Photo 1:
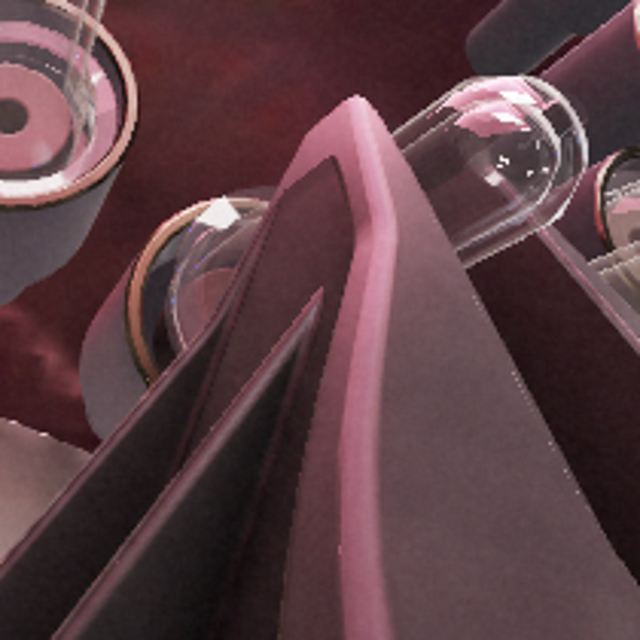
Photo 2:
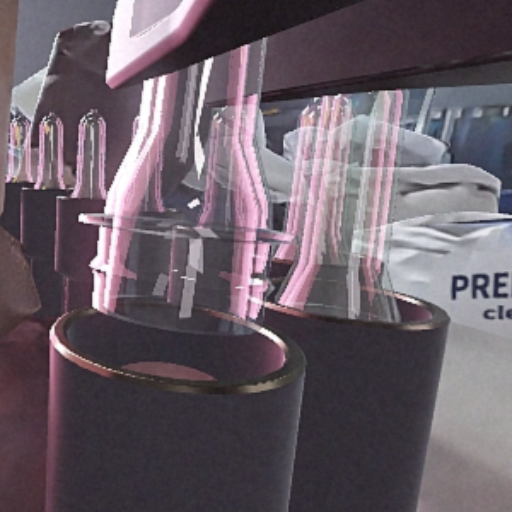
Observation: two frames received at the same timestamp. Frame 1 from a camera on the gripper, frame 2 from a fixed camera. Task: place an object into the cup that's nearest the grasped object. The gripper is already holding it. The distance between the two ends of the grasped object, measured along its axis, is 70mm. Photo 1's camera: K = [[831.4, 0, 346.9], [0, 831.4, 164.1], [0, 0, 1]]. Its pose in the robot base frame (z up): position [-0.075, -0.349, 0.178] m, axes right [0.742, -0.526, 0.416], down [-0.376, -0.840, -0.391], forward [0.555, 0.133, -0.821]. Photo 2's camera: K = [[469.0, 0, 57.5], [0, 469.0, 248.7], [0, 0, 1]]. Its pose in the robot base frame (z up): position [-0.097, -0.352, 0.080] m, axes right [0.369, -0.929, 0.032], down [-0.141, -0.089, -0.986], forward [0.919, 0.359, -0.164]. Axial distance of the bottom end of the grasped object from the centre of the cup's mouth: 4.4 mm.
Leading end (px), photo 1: (245, 316)
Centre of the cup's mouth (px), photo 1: (250, 311)
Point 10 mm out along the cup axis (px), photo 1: (272, 294)
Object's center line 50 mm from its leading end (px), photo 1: (437, 195)
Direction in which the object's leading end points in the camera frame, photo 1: [-0.50, 0.40, 0.77]
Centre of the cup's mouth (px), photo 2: (171, 332)
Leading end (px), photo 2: (173, 312)
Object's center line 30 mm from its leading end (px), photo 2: (196, 113)
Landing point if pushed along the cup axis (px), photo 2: (171, 339)
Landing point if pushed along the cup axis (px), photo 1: (236, 323)
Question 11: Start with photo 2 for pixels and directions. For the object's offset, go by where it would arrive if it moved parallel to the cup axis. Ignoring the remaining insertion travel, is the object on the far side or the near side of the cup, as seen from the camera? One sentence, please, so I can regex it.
It is on the near side.
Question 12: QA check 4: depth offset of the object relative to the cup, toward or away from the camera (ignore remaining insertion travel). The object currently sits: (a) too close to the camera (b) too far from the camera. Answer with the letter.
a
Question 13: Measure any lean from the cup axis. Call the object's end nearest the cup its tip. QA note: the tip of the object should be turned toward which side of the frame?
Right
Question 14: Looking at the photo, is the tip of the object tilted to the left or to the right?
To the left.
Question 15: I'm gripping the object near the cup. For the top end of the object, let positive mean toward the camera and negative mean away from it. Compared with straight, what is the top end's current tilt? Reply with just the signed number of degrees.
-5
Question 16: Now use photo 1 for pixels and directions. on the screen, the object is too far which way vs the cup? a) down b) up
a
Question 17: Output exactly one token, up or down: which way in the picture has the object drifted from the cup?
down
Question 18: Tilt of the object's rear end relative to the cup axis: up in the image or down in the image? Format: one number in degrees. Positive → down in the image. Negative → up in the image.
-1
